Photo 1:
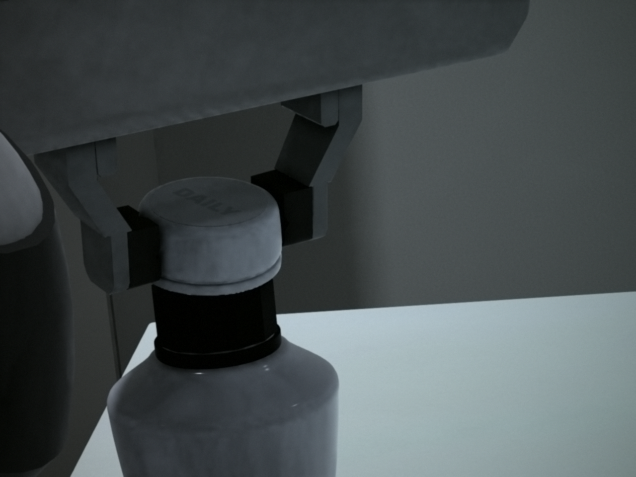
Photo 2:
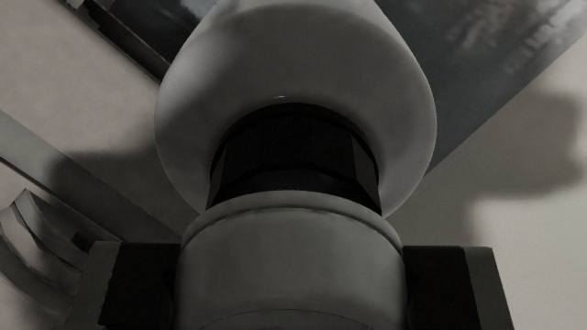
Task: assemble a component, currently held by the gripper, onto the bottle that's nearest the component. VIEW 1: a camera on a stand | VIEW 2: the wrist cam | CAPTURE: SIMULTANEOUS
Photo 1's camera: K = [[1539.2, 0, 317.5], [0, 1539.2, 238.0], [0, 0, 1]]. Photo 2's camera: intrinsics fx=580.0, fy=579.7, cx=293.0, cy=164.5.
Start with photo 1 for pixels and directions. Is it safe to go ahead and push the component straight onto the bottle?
Not yet. Swing the component's tail end 5° left and 12° away from the camera, pivoting on its leading end. Then slide it straight on.
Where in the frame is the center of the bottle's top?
(211, 282)
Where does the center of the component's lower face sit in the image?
(208, 263)
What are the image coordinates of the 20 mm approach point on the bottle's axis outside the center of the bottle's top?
(204, 212)
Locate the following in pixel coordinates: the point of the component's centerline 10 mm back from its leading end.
(208, 230)
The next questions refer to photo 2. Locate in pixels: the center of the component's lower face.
(291, 256)
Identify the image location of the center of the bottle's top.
(293, 234)
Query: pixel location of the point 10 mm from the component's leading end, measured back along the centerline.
(290, 306)
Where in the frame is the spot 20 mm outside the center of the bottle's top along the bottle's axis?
(292, 318)
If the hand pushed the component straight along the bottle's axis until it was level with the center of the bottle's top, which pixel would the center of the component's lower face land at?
(291, 234)
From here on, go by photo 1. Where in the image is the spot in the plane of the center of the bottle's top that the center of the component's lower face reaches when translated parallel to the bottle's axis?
(211, 282)
